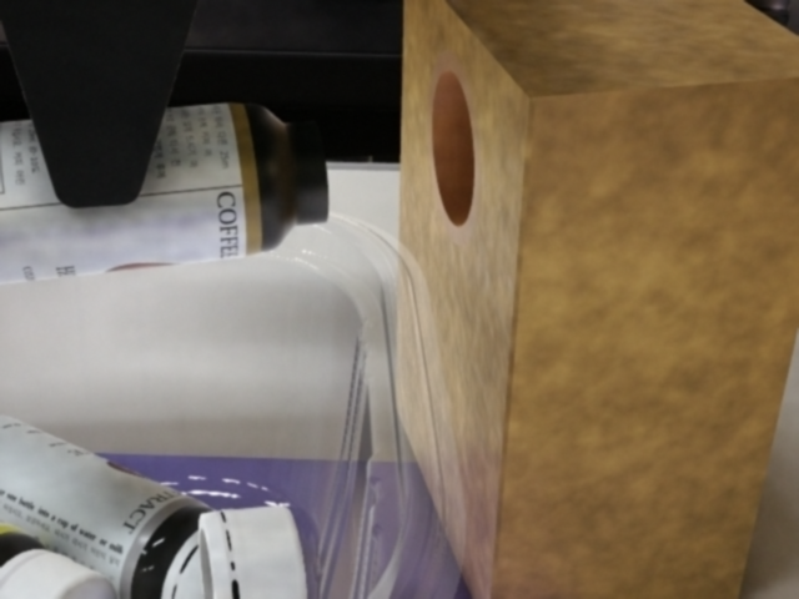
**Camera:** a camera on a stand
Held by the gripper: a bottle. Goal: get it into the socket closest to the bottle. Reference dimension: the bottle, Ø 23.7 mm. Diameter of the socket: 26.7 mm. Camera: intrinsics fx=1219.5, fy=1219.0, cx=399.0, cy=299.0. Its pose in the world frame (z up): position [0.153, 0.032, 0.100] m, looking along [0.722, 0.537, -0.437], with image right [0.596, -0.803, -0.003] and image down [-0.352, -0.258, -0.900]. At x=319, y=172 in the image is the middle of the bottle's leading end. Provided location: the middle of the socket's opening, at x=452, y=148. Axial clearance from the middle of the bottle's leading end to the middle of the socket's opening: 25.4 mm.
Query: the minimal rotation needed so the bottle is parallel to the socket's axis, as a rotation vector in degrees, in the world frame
[1, 1, 0]
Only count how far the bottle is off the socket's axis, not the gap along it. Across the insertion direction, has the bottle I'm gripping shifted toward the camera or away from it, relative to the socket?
It has shifted toward the camera.
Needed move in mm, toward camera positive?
-14 mm
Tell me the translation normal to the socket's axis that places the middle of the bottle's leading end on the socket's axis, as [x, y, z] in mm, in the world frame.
[8.9, 10.6, -2.9]
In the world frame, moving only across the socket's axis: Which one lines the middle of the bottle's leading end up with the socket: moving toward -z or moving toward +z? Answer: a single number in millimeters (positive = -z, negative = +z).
+3
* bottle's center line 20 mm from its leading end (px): x=190, y=184
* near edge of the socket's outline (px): x=473, y=146
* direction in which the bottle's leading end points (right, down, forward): [0.97, -0.12, 0.19]
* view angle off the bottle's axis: 82 degrees
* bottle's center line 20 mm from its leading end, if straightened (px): x=190, y=183
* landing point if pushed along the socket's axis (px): x=475, y=159
